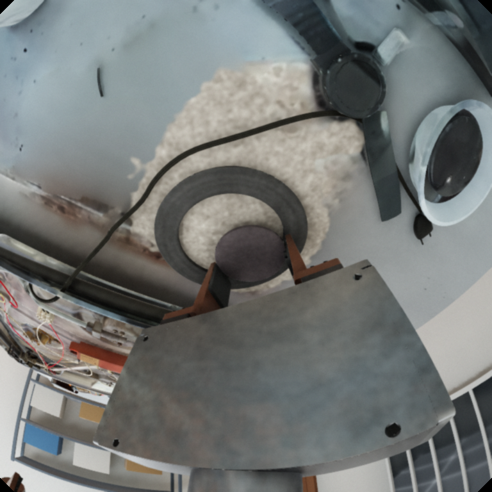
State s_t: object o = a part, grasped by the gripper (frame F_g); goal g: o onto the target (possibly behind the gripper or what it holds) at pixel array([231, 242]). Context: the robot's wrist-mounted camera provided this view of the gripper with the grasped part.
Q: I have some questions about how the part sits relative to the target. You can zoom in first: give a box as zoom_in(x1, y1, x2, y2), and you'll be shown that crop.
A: zoom_in(70, 110, 360, 400)
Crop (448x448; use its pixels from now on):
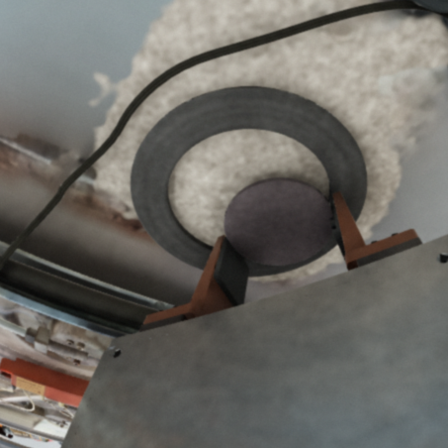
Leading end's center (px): x=278, y=222
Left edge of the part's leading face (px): x=224, y=224
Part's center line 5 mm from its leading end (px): x=279, y=228
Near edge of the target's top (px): x=238, y=91
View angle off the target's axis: 40.1 degrees
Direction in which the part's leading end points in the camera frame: [-0.03, -0.61, 0.79]
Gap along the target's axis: 3.6 mm
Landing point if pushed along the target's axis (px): x=278, y=217
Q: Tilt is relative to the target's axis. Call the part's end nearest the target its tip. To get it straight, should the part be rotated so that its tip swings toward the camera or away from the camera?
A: Toward the camera
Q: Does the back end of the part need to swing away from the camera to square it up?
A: Yes
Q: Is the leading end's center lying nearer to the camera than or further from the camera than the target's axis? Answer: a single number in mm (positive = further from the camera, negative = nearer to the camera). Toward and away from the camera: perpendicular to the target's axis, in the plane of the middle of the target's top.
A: 10.9
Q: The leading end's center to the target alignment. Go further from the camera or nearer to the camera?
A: Nearer
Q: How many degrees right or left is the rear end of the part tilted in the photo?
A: 1.6° left.
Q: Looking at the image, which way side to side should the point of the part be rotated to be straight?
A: Left
